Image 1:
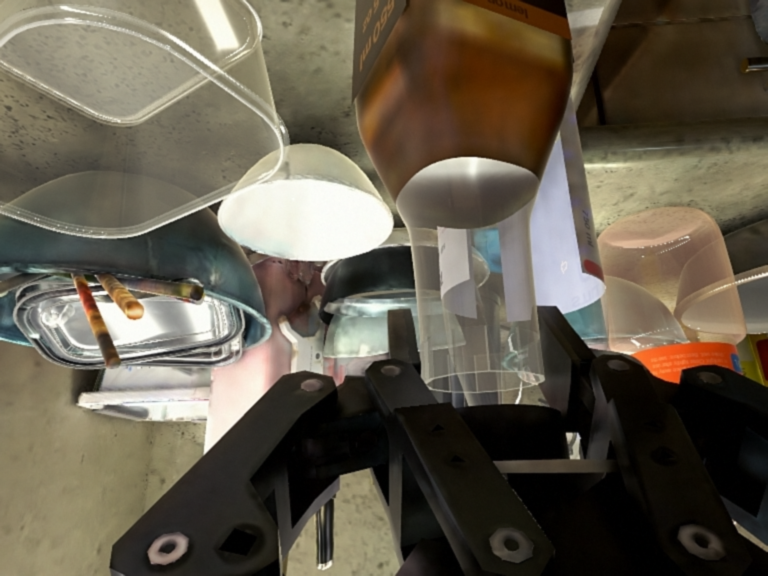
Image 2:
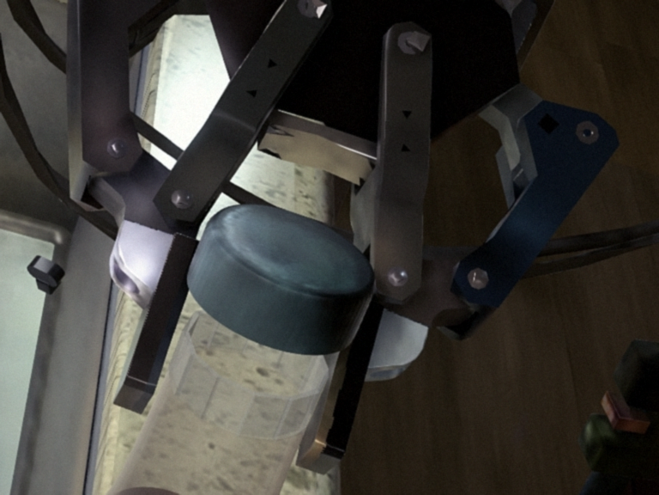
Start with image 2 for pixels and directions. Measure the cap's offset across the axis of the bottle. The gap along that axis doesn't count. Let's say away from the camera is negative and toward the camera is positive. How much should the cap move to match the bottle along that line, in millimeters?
+3.3 mm
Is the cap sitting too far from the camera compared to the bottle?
Yes
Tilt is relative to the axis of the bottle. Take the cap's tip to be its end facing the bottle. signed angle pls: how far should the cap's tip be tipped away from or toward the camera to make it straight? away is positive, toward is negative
+4°
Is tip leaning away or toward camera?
toward
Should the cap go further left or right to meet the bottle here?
right
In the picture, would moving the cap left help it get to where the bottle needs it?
No
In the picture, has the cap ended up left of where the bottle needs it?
Yes
